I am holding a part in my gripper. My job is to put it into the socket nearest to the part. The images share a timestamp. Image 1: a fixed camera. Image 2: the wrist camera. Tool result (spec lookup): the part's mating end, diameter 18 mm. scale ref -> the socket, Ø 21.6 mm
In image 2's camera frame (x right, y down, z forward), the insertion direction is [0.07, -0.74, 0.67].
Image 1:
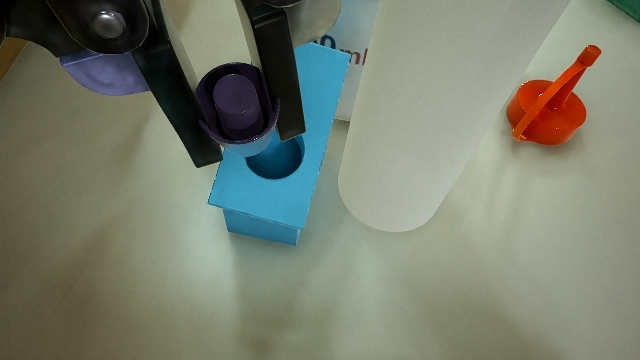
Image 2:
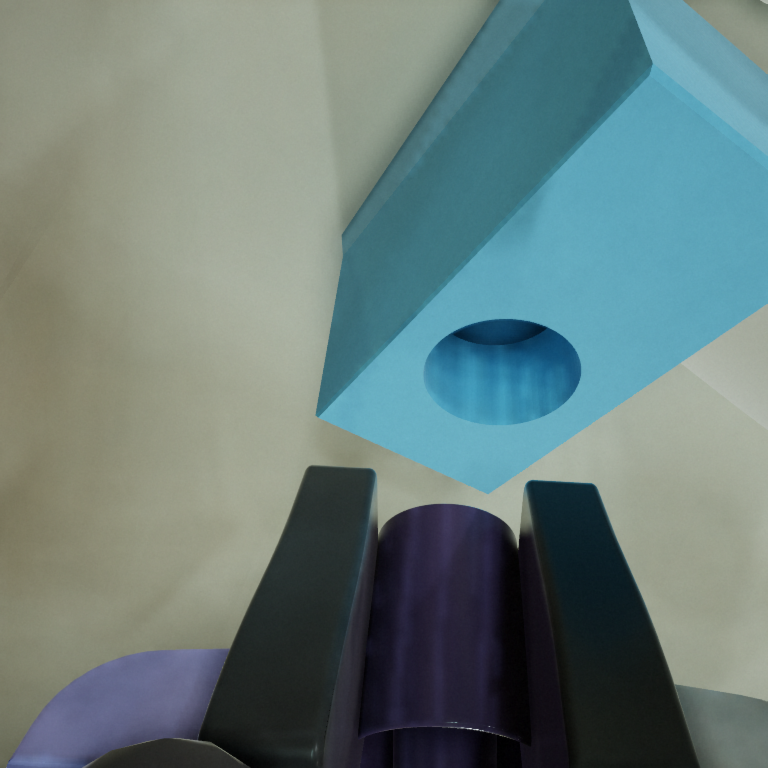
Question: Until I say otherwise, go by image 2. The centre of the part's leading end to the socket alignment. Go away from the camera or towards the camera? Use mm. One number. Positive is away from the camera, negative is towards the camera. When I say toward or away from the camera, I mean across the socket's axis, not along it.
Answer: 2.9

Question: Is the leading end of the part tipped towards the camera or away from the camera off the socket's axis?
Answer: away

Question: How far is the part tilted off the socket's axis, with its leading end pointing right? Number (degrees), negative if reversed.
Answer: 0
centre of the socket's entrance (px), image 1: (273, 148)
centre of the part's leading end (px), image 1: (245, 129)
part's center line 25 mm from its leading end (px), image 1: (236, 99)
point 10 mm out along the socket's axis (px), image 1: (273, 142)
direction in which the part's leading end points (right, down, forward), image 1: [-0.10, 0.14, 0.98]
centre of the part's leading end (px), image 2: (446, 541)
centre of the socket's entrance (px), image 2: (501, 376)
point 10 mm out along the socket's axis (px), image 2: (503, 432)
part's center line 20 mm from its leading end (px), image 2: (444, 728)
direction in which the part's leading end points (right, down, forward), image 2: [0.07, -0.72, 0.69]
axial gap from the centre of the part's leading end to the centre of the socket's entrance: 27.7 mm
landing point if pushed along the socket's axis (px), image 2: (449, 362)
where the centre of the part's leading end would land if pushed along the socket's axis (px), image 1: (251, 148)
